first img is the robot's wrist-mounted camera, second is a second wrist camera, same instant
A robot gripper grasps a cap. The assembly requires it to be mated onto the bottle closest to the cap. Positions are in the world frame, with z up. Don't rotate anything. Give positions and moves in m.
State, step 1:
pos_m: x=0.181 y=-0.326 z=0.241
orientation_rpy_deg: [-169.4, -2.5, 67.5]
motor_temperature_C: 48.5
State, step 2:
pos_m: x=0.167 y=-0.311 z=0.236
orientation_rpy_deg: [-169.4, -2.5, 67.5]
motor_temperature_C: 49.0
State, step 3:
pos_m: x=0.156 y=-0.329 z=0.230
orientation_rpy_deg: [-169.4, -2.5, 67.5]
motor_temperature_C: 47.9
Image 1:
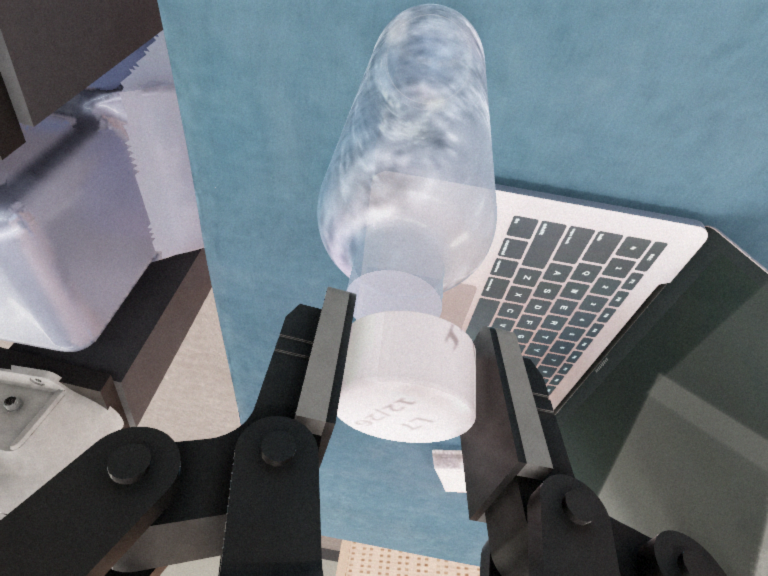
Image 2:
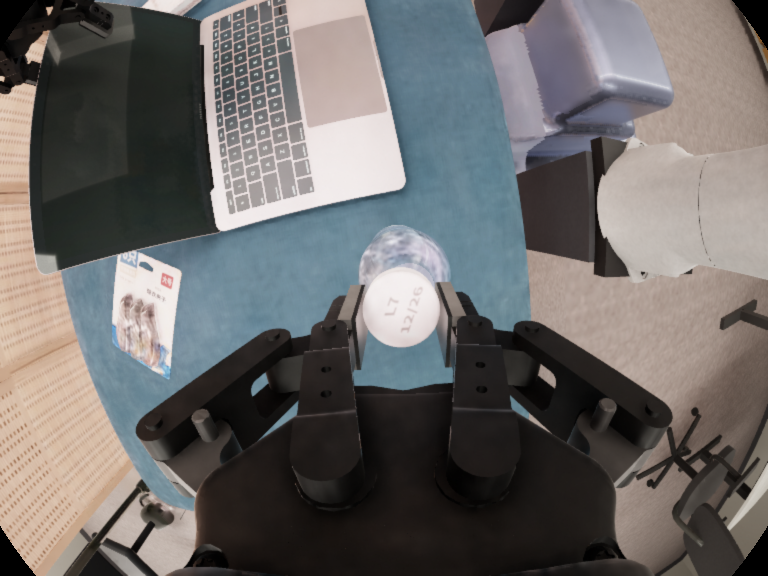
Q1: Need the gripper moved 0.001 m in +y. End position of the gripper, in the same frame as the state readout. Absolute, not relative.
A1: x=0.156 y=-0.328 z=0.230
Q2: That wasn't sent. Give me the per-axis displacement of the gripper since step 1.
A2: x=-0.025 y=-0.003 z=-0.011
